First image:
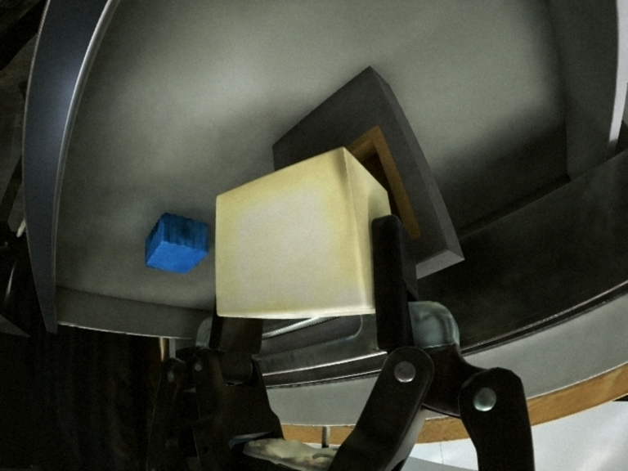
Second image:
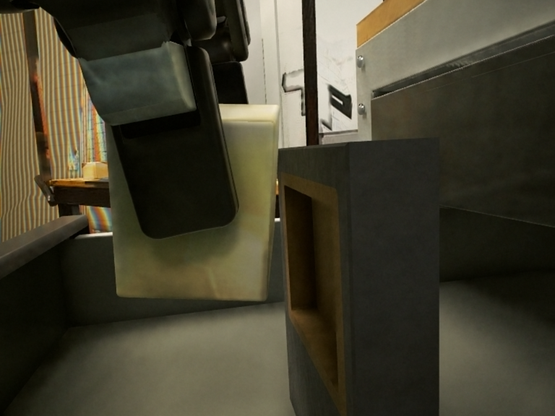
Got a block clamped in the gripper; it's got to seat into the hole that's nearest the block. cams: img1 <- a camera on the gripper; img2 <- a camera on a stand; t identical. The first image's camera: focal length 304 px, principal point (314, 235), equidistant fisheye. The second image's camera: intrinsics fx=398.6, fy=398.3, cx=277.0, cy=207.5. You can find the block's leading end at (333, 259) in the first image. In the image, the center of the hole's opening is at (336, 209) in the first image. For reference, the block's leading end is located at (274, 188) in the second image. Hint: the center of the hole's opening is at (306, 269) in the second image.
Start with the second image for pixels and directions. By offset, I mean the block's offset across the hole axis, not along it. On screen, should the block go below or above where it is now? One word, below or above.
below
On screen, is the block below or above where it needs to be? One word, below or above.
above
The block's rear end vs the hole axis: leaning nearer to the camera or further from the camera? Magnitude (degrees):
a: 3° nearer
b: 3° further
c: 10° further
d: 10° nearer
c
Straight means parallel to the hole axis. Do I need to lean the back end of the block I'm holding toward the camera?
Yes.
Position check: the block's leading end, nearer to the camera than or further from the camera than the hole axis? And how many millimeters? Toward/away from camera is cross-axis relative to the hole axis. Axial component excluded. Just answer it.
nearer, 6 mm
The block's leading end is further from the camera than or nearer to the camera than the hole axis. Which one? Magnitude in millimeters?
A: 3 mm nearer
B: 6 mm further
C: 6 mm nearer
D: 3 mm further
C
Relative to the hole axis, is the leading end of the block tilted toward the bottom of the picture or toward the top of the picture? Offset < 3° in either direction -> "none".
down
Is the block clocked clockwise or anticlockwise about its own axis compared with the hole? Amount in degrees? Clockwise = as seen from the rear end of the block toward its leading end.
clockwise, 10°
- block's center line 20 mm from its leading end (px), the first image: (306, 251)
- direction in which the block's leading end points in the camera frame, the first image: [0.52, 0.21, 0.83]
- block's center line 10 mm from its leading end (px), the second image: (241, 186)
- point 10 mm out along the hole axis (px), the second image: (274, 272)
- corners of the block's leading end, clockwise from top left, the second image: (280, 104), (274, 229), (267, 303), (275, 116)
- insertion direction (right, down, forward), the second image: [0.98, -0.08, 0.17]
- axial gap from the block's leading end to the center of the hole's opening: 9 mm
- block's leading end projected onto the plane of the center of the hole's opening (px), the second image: (302, 186)
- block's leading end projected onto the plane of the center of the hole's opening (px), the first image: (346, 263)
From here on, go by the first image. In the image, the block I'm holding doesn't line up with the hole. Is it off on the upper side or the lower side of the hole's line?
lower
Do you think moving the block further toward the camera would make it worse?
Yes
